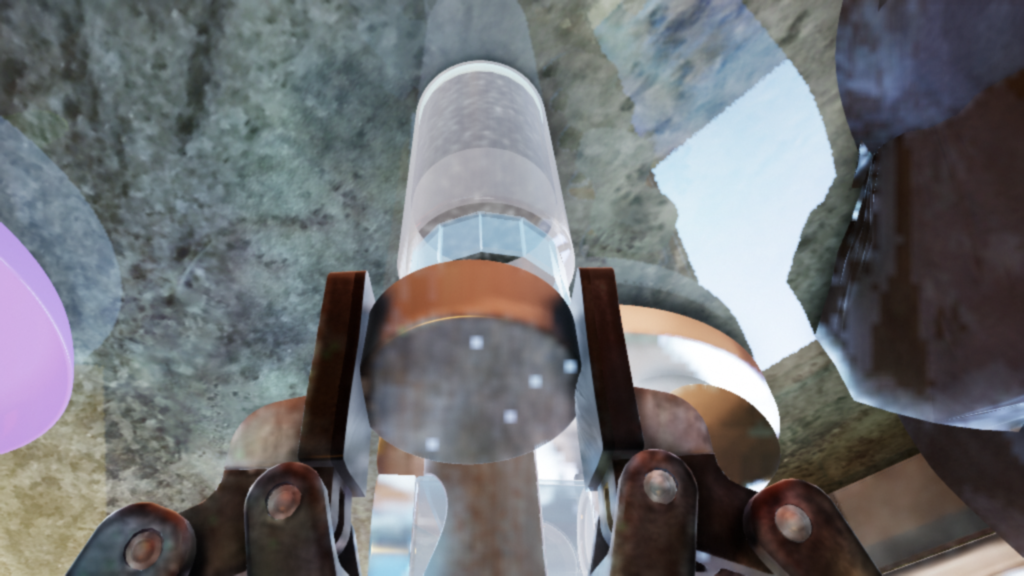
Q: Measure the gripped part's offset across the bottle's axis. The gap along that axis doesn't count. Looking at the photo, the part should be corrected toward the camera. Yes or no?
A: No

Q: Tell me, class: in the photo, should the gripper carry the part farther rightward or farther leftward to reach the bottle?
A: It should carry it farther rightward.

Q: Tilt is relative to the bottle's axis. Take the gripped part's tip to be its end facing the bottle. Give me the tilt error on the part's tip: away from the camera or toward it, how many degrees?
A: Away from the camera, 2°

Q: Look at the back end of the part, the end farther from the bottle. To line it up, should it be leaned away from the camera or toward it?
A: Away
